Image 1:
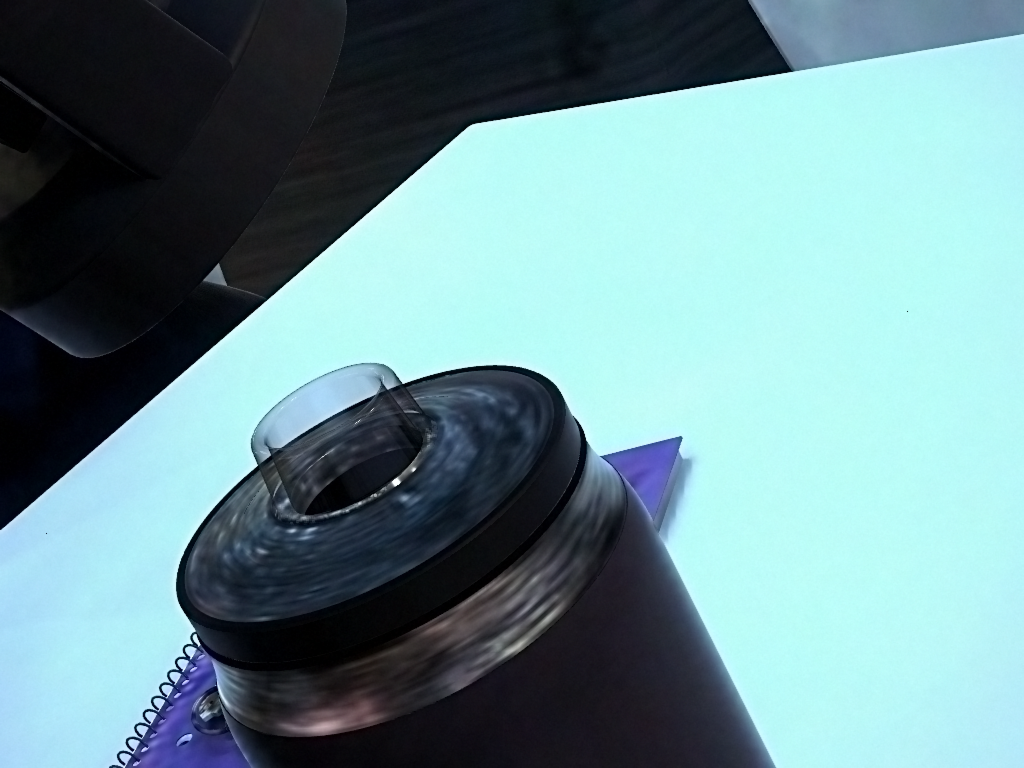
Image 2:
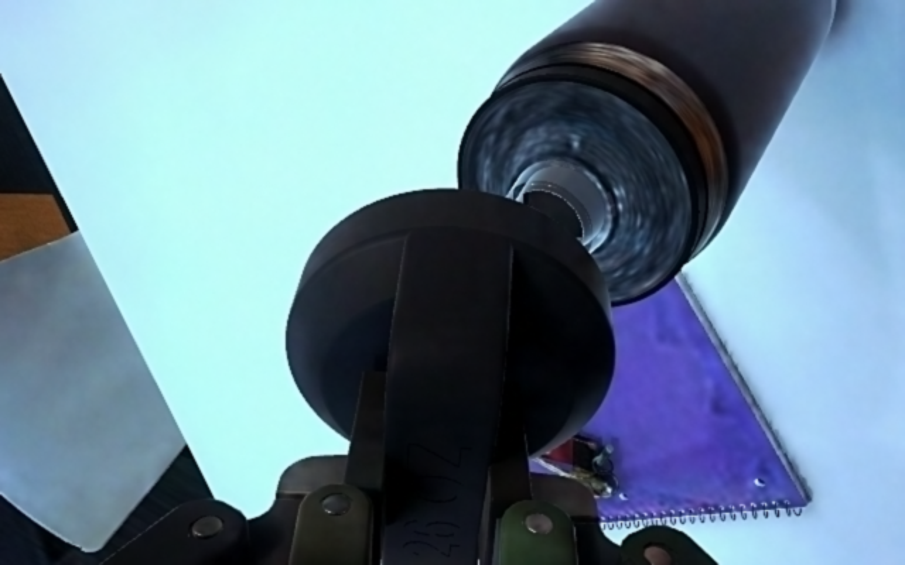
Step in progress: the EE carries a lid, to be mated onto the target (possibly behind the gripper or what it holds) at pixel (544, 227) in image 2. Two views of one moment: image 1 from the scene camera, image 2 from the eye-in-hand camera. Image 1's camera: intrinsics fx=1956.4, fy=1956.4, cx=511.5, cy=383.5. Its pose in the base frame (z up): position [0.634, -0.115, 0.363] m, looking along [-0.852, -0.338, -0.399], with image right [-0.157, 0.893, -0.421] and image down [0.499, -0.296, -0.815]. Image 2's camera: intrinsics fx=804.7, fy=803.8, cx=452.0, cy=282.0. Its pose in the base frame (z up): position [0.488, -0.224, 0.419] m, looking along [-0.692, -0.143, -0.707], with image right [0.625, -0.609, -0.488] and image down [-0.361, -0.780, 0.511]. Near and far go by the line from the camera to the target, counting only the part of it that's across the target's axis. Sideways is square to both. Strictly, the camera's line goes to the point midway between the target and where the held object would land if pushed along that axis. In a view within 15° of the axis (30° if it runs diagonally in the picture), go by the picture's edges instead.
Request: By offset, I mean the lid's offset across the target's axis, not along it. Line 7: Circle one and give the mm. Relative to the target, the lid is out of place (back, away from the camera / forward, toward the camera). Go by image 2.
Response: Back, away from the camera, 2.8 mm
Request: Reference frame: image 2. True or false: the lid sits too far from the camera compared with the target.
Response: True
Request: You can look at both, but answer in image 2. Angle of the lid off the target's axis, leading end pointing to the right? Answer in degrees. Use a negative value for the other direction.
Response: -23
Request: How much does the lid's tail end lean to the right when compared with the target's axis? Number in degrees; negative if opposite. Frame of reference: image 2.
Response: 23
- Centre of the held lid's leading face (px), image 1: (197, 161)
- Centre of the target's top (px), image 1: (320, 406)
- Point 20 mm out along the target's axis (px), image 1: (266, 310)
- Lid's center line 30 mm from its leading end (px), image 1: (45, 55)
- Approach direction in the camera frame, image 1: [0.42, 0.81, 0.40]
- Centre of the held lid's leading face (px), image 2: (453, 320)
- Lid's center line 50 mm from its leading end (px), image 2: (435, 489)
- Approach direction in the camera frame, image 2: [0.49, -0.51, 0.71]
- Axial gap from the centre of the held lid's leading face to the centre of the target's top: 47.5 mm
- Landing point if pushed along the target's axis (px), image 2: (534, 229)
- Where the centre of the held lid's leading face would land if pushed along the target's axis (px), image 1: (329, 395)
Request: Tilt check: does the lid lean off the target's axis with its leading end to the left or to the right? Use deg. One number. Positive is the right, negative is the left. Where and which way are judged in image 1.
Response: 25
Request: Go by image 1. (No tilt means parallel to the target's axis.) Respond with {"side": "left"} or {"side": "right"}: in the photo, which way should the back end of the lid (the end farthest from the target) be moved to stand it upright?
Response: {"side": "right"}
